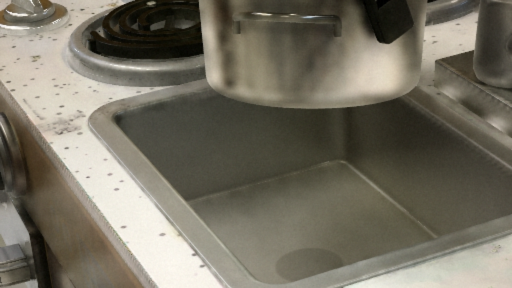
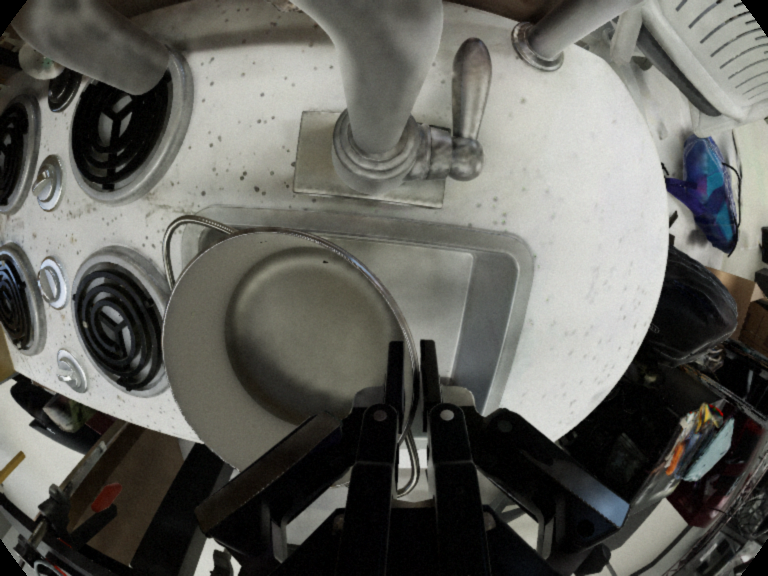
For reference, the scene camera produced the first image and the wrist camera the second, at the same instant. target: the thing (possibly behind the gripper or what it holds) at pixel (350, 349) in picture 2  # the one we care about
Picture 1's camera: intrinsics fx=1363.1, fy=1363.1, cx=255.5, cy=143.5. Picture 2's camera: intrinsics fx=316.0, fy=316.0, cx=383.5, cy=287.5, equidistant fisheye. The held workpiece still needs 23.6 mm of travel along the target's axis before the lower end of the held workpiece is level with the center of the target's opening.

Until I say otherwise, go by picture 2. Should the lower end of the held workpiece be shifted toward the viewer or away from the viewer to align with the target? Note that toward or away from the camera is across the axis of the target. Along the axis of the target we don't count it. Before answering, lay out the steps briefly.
Picture 2: leading end at (310, 341), target at (350, 349)
Picture 1: leading end at (312, 90), target at (312, 152)
Let g be the gap along the axis, d the offset away from picture 2's camera, and s the offset to the right in picture 2
s ≈ -27.0 mm
In picture 2 it looks -2.8 mm out along the axis: 0.44 g + 0.89 d + 0.12 s = -2.8
In picture 1 it looks 34.1 mm out along the axis: 0.89 g - 0.14 d - 0.43 s = 34.1
Solving: g = 23.5 mm, d = -11.1 mm
=> Away

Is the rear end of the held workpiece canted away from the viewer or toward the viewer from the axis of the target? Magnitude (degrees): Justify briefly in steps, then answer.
Leading end at (310, 341)
50 mm back along its center line: (278, 369)
If it were straight, that would be at (295, 385)
The difference has a component of 10.6 px toward the viewer
At about 1.75 px/mm, that's 10.6 / 1.75 = 6.1 mm
Its rear end leans asin(6.1 / 50) = 7° that way, so its leading end points away from the viewer
=> 7° toward

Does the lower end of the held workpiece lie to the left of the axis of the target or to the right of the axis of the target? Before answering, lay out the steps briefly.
Leading end at (310, 341), target at (350, 349)
Gap along the axis ≈ 23.6 mm
Pushed straight in, it lands at (315, 327)
Its miss has a component of 39.0 px to the left
Scale that way ≈ 1.44 px/mm
Offset = 39.0 / 1.44 = 27.1 mm
=> Left

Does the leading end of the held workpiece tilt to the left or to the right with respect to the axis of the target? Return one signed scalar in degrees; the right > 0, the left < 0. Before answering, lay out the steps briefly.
Leading end at (310, 341)
50 mm back along its center line: (278, 369)
If it were straight, that would be at (295, 385)
The difference has a component of 19.2 px to the left
At about 2.09 px/mm, that's 19.2 / 2.09 = 9.2 mm
Its rear end leans asin(9.2 / 50) = 11° that way, so its leading end points to the right
=> +11
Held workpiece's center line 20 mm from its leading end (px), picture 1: (312, 54)
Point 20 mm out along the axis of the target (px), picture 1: (310, 119)
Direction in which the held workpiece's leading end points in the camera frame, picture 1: [0.01, 0.97, 0.24]
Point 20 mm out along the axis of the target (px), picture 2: (349, 363)
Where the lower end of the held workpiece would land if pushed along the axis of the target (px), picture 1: (315, 128)

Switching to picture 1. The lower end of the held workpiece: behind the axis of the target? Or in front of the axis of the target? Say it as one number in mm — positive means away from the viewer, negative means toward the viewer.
+29.2

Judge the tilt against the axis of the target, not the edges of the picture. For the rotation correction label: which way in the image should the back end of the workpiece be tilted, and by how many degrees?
Left, 3°

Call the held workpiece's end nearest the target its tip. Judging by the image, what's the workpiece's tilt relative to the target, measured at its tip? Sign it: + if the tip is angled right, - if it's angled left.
-3°
